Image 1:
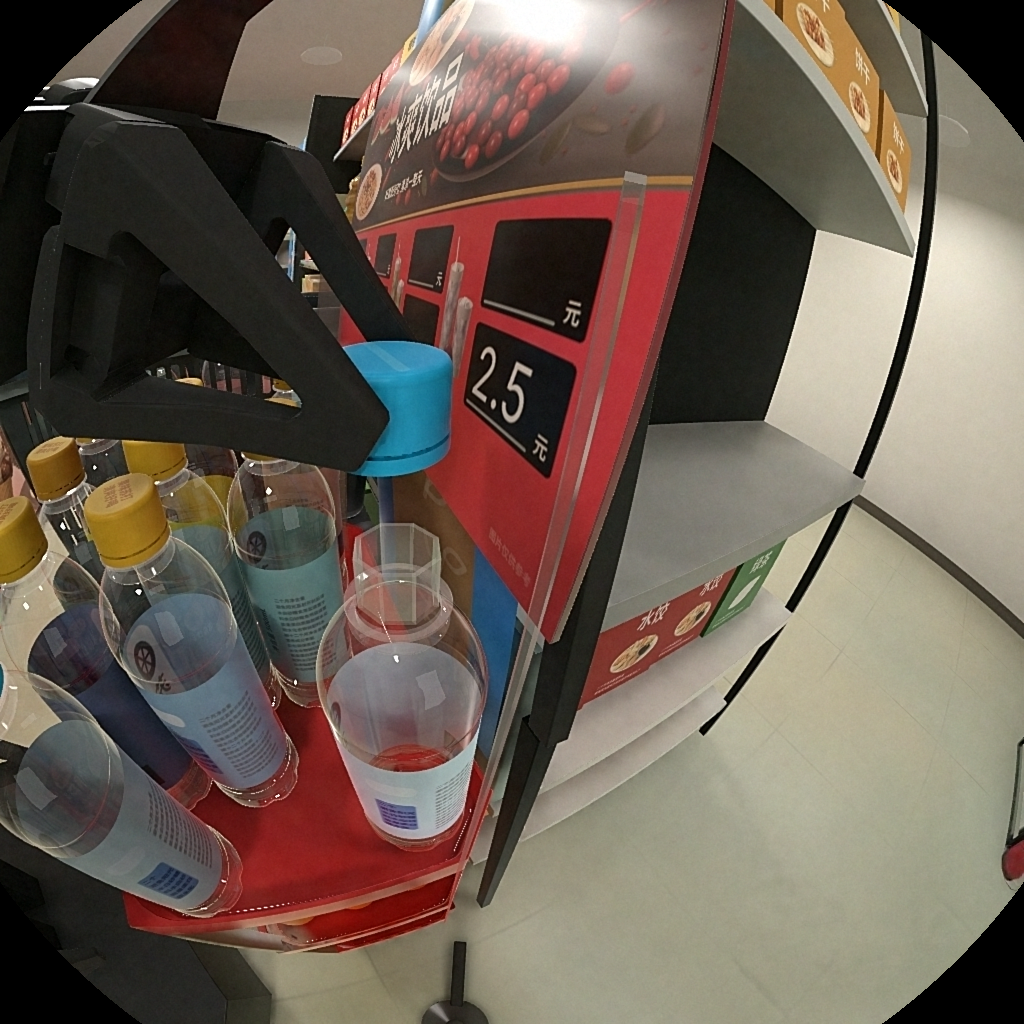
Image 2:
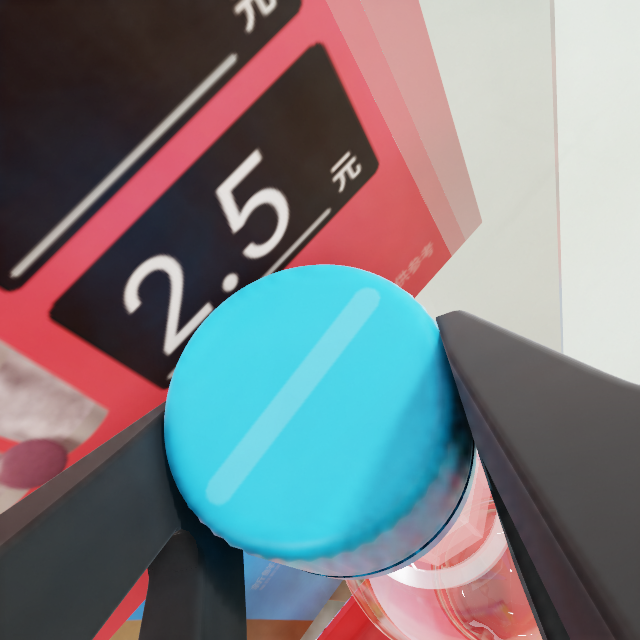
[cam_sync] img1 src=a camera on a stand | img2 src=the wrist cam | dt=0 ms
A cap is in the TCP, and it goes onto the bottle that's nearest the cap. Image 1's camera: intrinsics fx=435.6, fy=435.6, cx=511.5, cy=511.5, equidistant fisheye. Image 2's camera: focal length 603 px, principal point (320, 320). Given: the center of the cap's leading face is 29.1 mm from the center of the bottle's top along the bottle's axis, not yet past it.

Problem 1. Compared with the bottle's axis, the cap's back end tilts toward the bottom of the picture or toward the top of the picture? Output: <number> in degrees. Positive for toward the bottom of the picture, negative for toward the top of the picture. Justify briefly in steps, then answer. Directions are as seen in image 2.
Leading end at (350, 447)
20 mm back along its center line: (297, 393)
If it were straight, that would be at (284, 390)
The difference has a component of 3.7 px toward the bottom of the picture
At about 10.08 px/mm, that's 3.7 / 10.08 = 0.4 mm
Its back end leans asin(0.4 / 20) = 1° that way, so its leading end points toward the top of the picture
So: +1
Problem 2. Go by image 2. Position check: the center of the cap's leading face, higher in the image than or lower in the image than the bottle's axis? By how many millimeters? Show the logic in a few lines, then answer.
Leading end at (350, 447), bottle at (404, 475)
Gap along the axis ≈ 29.1 mm
Pushed straight on, it lands at (406, 494)
Its miss has a component of 18.9 px toward the bottom of the picture
Scale that way ≈ 6.25 px/mm
Offset = 18.9 / 6.25 = 3.0 mm
So: Lower, 3.0 mm
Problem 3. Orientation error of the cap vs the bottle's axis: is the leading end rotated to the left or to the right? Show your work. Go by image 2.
Leading end at (350, 447)
20 mm back along its center line: (297, 393)
If it were straight, that would be at (284, 390)
The difference has a component of 12.7 px to the right
At about 9.97 px/mm, that's 12.7 / 9.97 = 1.3 mm
Its back end leans asin(1.3 / 20) = 4° that way, so its leading end points to the left
So: Left
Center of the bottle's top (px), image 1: (396, 548)
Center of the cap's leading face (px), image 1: (385, 442)
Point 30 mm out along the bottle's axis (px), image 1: (397, 441)
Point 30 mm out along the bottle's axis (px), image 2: (346, 420)
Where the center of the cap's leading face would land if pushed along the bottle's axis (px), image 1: (386, 545)
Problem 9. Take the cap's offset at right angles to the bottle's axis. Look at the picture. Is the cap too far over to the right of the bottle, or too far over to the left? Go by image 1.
left
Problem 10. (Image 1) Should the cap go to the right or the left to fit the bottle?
It should go to the right.
